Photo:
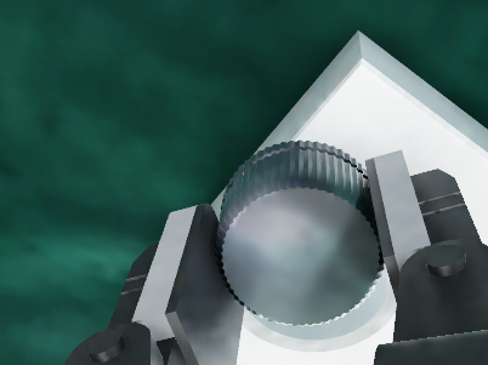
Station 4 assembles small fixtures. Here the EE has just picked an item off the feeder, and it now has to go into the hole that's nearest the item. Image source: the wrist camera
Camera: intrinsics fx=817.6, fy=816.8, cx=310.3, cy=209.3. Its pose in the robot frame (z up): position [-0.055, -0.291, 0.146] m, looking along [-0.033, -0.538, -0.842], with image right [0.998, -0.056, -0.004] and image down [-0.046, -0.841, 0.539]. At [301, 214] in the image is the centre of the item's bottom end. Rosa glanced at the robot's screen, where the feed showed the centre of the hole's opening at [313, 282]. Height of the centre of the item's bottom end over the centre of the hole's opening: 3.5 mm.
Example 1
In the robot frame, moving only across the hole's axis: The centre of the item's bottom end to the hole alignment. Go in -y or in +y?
-y
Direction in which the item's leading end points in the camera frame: [0.00, -0.44, 0.90]

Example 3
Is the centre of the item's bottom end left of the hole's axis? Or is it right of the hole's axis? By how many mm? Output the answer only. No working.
2.4 mm left

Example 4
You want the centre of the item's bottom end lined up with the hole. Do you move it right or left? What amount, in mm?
2.4 mm right

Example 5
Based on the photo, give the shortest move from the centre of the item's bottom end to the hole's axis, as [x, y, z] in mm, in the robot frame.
[1.2, -18.8, 0.0]
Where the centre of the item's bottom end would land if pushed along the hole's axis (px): [302, 204]

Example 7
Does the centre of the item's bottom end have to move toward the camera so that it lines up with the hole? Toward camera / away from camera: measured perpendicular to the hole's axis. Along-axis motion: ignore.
No

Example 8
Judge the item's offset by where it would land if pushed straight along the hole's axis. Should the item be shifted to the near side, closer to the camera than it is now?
No
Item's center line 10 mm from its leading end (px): [301, 239]

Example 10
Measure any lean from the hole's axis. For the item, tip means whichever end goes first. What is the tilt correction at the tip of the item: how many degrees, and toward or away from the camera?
6.8° toward the camera

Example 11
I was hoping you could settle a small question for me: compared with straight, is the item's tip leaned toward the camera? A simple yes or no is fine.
No
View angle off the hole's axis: 37.7°
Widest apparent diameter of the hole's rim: 152 px
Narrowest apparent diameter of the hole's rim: 120 px
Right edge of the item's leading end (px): [381, 215]

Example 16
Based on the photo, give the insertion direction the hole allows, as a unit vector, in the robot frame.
[0.00, 0.00, -1.00]

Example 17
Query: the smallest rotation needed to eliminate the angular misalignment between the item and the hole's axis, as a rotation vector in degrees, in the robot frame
[7, -1, 0]
